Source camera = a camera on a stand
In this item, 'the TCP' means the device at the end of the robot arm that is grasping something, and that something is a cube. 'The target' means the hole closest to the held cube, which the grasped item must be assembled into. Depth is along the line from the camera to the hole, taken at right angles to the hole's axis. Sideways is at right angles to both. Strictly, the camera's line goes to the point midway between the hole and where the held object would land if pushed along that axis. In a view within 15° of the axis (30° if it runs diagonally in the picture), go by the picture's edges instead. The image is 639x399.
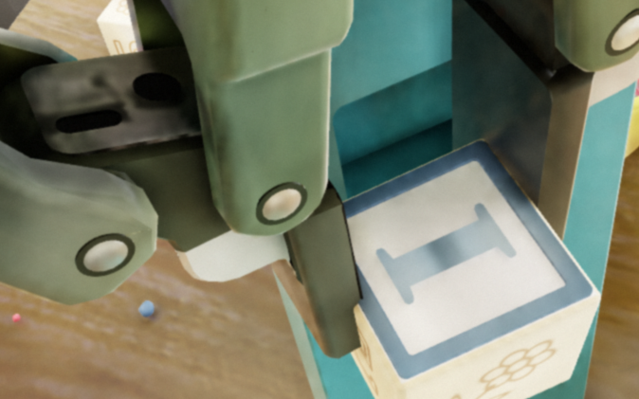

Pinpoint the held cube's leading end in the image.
[397, 225]
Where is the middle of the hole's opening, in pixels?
[427, 144]
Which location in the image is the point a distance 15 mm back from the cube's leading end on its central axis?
[441, 303]
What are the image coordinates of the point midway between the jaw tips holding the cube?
[413, 258]
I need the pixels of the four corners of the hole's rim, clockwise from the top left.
[329, 105], [512, 34], [509, 177], [354, 238]
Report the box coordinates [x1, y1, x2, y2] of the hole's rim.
[329, 34, 512, 238]
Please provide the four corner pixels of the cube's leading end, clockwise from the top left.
[301, 210], [485, 131], [475, 238], [323, 304]
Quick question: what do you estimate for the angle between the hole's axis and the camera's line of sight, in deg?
49
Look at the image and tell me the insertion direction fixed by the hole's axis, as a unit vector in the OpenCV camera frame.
[-0.30, -0.72, 0.63]
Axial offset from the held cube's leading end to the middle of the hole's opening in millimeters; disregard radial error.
13.2 mm
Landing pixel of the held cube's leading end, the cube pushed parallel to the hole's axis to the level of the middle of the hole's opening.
[365, 171]
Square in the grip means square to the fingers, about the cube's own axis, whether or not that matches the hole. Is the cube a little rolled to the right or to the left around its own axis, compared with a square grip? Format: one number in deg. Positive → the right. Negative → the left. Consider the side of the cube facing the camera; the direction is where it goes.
-1
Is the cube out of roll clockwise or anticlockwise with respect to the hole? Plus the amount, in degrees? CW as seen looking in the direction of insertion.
1 degree anticlockwise
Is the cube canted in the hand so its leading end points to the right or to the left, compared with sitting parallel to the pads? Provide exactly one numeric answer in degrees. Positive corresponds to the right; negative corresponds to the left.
4
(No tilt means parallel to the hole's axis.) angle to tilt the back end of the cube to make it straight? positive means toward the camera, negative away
+9°
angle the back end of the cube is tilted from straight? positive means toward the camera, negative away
-9°
